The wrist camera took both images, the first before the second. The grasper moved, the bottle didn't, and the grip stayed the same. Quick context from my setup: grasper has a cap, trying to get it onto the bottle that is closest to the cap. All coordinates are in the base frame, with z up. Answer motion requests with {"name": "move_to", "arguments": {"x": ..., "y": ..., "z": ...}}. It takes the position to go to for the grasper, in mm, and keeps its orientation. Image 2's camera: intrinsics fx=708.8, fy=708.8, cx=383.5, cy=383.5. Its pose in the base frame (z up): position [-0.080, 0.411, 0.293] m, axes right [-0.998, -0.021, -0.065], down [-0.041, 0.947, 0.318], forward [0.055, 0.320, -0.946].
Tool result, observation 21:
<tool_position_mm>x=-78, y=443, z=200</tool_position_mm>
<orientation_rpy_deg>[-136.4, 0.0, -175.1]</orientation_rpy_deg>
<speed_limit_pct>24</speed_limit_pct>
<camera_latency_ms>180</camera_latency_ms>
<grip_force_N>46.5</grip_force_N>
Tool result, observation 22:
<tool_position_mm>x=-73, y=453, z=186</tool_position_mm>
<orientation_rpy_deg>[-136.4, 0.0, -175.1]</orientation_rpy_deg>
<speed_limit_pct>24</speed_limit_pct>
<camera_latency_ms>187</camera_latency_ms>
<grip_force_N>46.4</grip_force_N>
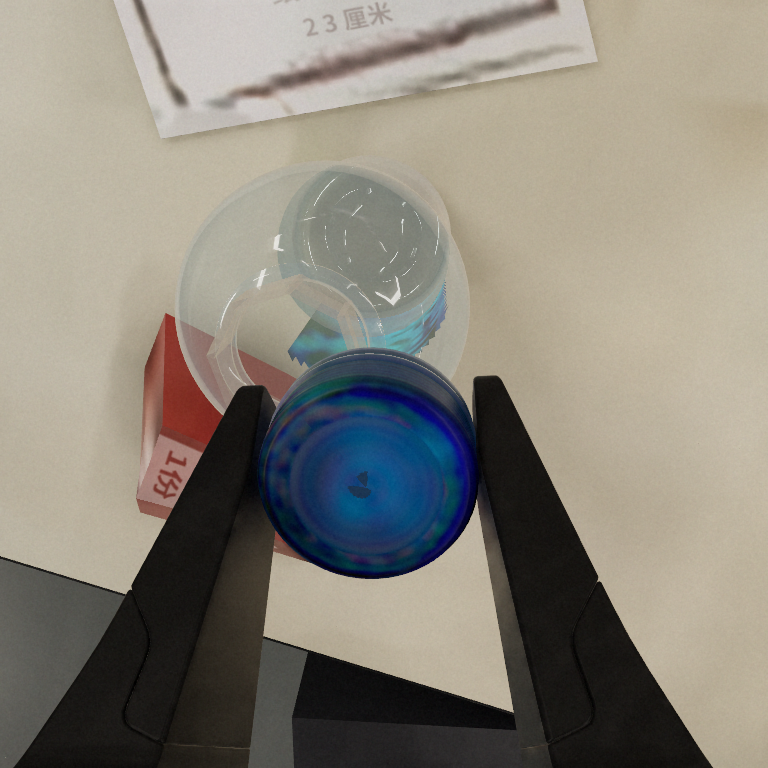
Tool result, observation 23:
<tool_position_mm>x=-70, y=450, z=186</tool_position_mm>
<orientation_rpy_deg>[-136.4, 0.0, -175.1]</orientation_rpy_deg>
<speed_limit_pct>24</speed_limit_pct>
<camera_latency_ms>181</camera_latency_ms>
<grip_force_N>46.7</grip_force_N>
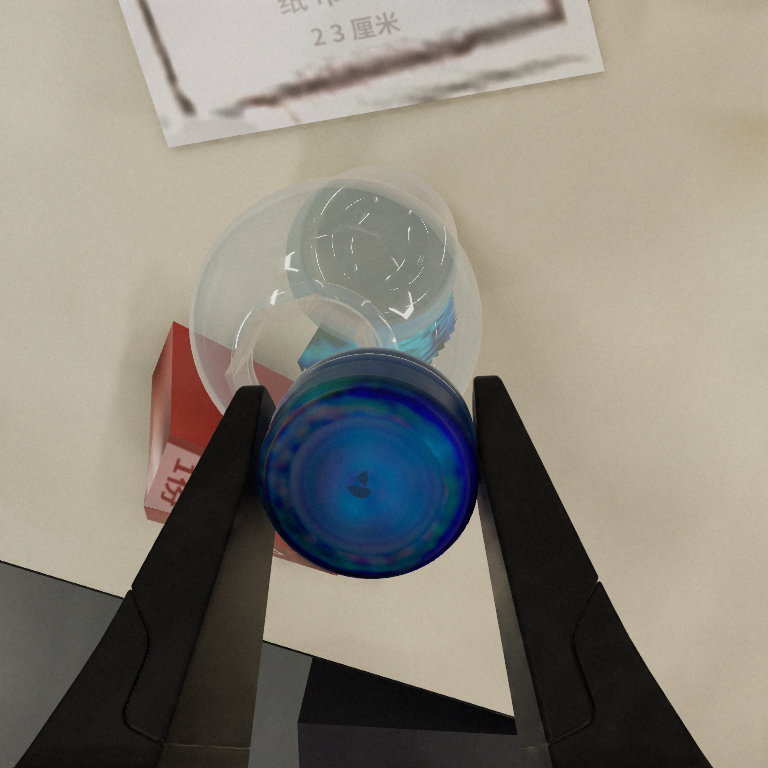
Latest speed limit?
24%
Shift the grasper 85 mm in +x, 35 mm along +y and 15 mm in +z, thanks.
{"name": "move_to", "arguments": {"x": 15, "y": 485, "z": 201}}
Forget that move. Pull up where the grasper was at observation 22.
x=-73, y=453, z=186
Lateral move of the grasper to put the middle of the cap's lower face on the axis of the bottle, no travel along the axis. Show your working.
Now at x=-70, y=450, z=186
Move by x=14, y=-5, z=0
x: -70 + 14 = -56
y: 450 - 5 = 445
z: 186 + 0 = 186
Final answer: {"name": "move_to", "arguments": {"x": -56, "y": 445, "z": 186}}
